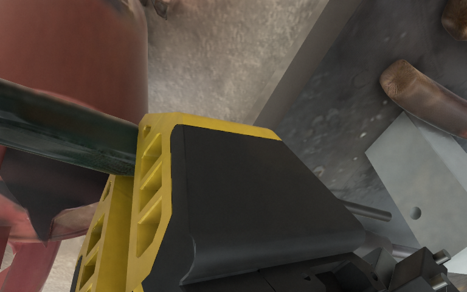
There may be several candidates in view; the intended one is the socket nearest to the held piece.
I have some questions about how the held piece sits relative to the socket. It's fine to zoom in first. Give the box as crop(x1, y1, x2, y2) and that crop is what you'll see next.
crop(320, 160, 420, 260)
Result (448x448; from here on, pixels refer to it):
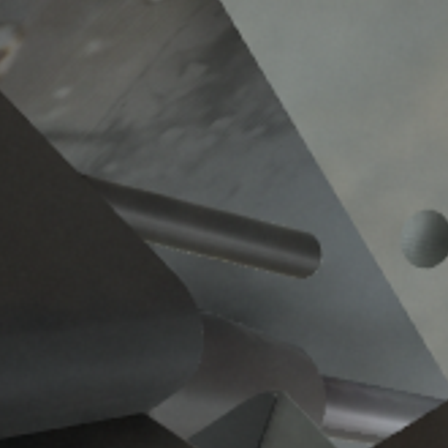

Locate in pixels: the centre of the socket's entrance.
[426, 238]

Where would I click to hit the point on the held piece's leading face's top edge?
[310, 232]

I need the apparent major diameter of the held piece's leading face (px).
48 px

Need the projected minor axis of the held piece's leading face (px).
41 px

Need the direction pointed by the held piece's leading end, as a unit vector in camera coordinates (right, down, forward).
[0.84, 0.27, 0.46]

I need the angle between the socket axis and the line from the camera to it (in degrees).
38°

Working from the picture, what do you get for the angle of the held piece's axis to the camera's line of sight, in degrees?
39°

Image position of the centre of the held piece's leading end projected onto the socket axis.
[349, 222]

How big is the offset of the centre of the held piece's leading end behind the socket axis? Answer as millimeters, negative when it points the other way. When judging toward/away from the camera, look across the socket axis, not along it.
5

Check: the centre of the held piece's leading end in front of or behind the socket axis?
behind

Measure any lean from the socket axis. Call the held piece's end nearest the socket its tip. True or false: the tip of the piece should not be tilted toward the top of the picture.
False

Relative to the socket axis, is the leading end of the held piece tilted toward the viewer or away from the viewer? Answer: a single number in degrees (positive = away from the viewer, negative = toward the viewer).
2

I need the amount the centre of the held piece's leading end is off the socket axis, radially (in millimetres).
6 mm
